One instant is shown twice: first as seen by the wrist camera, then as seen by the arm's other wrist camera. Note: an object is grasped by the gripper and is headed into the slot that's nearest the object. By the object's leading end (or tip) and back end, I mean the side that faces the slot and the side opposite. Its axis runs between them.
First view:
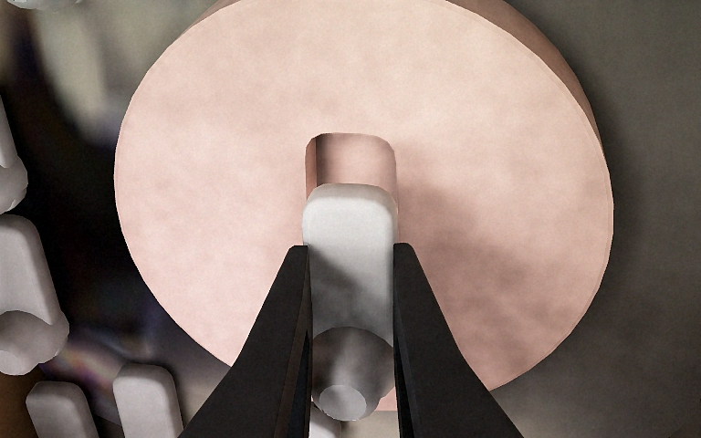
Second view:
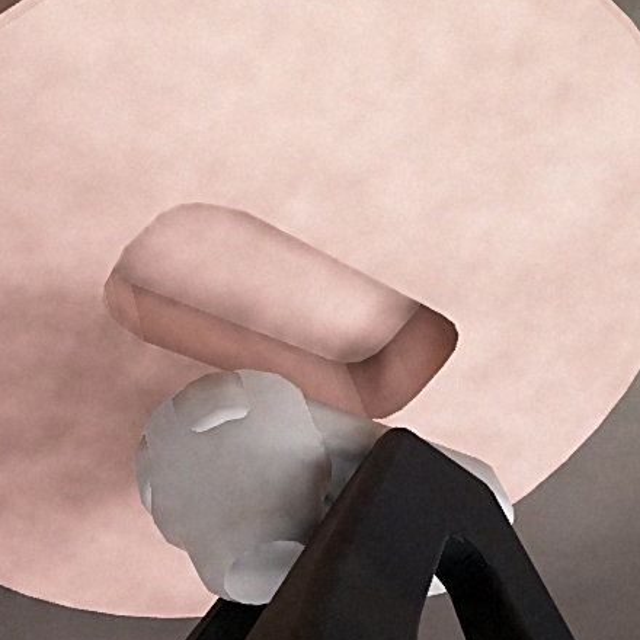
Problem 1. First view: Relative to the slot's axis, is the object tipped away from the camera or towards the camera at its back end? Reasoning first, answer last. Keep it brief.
If it were straight, the object would be seen about 38° from end-on
It's seen about 36° from end-on
Its back end leans 38 - 36 = 2° towards the camera, so its leading end points away from the camera
So: Towards
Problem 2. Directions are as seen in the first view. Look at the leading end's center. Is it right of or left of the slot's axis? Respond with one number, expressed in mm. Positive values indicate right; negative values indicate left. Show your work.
Leading end at (356, 284), slot at (352, 233)
Gap along the axis ≈ 20.0 mm
Pushed straight in, it lands at (369, 229)
Its miss has a component of 15.5 px right
Scale that way ≈ 4.54 px/mm
Offset = 15.5 / 4.54 = 3.4 mm
So: +3.4
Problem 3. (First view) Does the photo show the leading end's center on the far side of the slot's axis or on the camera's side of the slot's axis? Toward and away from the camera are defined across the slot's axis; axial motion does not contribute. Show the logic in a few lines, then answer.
The first view: leading end at (356, 284), slot at (352, 233)
The second view: leading end at (320, 461), slot at (288, 318)
Let g be the gap along the axis, d the offset away from the first view's camera, and s the offset to the right in the first view
s ≈ 3.4 mm
In the first view it looks 9.5 mm out along the axis: 0.57 g + 0.82 d - 0.01 s = 9.5
In the second view it looks 16.1 mm out along the axis: 0.68 g - 0.67 d + 0.29 s = 16.1
Solving: g = 20.0 mm, d = -2.3 mm
So: Camera's side
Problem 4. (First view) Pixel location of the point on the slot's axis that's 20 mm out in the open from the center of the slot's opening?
(337, 287)
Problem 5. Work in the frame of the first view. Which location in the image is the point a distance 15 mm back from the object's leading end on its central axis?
(343, 331)
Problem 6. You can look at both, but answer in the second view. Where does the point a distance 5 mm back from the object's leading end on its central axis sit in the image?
(333, 495)
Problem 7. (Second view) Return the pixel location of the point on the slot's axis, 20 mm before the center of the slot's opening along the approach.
(331, 434)
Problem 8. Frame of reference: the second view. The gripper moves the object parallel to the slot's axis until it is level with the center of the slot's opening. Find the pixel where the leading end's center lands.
(278, 344)
